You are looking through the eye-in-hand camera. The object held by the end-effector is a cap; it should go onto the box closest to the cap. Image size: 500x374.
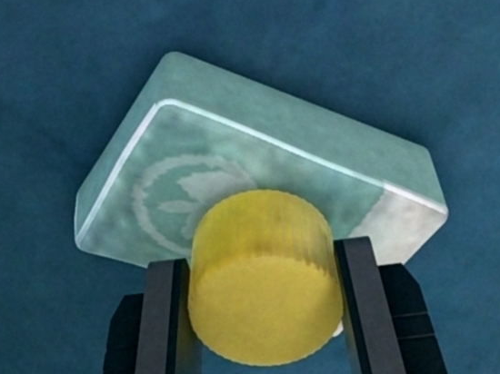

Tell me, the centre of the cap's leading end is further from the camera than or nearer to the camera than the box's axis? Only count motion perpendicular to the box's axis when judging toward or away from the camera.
Nearer
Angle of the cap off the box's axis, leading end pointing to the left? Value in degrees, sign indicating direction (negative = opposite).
-1
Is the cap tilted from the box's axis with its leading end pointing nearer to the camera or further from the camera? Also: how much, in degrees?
Further, 6 degrees
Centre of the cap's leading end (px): (262, 245)
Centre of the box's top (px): (261, 238)
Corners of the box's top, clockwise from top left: (159, 95), (454, 218), (335, 341), (71, 257)
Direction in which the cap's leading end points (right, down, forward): [-0.01, -0.47, 0.88]
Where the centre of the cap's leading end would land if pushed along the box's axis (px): (261, 225)
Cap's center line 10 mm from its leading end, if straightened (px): (265, 282)
